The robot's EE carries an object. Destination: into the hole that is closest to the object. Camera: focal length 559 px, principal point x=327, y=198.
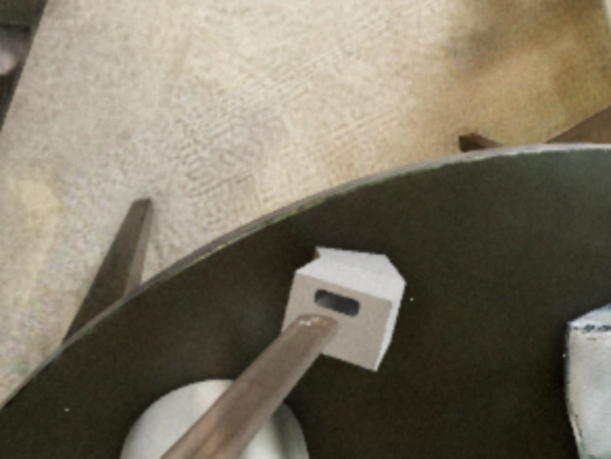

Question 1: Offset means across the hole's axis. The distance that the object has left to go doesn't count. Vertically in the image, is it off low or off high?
Low
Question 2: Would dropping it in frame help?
No
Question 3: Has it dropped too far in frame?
Yes
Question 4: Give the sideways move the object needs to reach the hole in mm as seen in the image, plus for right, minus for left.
+7 mm
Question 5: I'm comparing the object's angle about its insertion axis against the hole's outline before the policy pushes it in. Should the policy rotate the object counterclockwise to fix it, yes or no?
No.
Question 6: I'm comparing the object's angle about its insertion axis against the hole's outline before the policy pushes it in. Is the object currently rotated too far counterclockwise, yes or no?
Yes.
